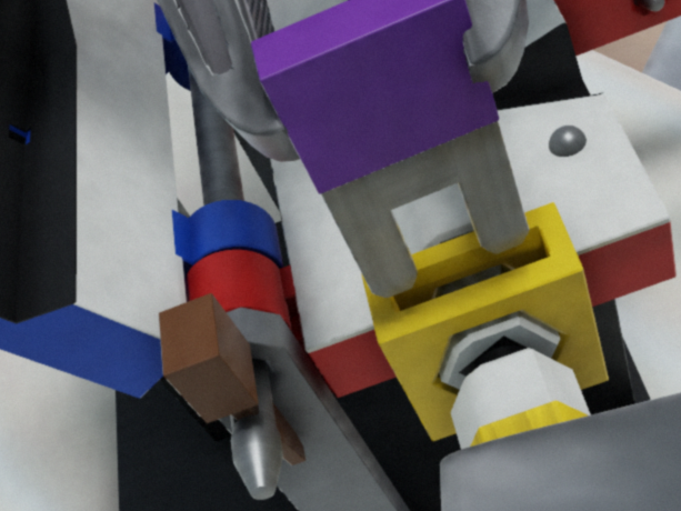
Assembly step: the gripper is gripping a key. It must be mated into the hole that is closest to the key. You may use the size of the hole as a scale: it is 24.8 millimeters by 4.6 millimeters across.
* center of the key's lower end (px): (452, 267)
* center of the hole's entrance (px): (467, 269)
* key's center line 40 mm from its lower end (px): (360, 36)
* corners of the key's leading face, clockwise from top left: (378, 289), (522, 232), (527, 244), (382, 302)
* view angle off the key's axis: 44°
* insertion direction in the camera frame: [0.27, 0.53, 0.80]
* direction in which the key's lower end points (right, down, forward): [0.28, 0.55, 0.79]
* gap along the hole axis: 5.0 mm
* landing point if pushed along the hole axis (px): (461, 288)
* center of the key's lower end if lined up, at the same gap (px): (458, 247)
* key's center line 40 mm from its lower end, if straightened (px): (362, 40)

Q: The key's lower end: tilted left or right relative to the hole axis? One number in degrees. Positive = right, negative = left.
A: 0

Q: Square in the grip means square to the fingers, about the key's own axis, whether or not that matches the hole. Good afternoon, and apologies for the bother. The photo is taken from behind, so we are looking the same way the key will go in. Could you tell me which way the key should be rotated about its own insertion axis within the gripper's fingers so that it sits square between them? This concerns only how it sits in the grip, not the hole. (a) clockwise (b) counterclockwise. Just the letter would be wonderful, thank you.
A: a

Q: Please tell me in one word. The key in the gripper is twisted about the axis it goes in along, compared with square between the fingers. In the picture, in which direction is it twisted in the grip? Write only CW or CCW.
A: CCW

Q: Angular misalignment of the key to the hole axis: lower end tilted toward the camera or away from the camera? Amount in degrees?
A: toward, 1°

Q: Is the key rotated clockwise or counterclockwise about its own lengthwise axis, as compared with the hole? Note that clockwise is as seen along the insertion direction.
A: counterclockwise

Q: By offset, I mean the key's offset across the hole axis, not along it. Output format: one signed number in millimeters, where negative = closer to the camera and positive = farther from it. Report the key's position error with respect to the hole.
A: -3.2
